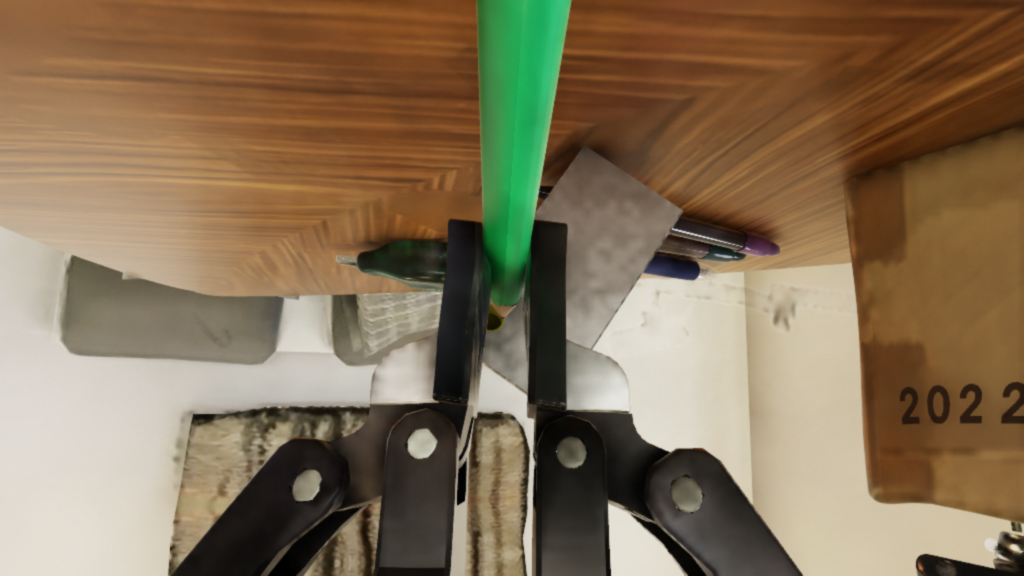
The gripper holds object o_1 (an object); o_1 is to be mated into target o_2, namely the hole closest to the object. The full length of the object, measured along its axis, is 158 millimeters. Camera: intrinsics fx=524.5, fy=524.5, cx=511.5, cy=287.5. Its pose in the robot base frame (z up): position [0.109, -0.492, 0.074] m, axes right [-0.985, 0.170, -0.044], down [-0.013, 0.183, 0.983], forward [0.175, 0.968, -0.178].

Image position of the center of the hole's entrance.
[490, 317]

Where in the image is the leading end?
[502, 318]

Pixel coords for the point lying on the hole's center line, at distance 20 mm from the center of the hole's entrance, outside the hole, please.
[490, 308]

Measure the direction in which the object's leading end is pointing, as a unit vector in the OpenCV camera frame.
[-0.04, 0.34, 0.94]

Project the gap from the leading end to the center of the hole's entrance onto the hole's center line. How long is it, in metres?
Unclear when looking along the axis: about 0.0000 to 0.0140 m. A look from the side would help.

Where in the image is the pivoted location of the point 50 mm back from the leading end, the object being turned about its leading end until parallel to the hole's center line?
[508, 287]

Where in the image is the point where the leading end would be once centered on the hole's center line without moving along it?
[490, 317]

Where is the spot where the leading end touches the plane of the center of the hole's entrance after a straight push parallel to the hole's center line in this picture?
[502, 319]

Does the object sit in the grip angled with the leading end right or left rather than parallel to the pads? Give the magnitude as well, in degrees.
left, 3°

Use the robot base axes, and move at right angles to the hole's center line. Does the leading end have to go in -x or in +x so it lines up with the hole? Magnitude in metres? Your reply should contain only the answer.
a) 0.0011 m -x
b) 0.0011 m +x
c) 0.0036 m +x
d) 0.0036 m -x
c

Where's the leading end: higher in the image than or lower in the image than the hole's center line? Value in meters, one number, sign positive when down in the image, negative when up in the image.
0.0003

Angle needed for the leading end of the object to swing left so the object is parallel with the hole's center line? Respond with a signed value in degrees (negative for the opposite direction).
0

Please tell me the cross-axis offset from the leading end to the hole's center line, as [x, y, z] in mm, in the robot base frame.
[3.6, -0.8, -0.2]

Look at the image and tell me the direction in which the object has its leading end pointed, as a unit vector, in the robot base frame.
[0.20, 0.97, 0.16]

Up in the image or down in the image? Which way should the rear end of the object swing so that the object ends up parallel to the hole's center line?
down

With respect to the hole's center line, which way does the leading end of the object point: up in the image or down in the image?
down
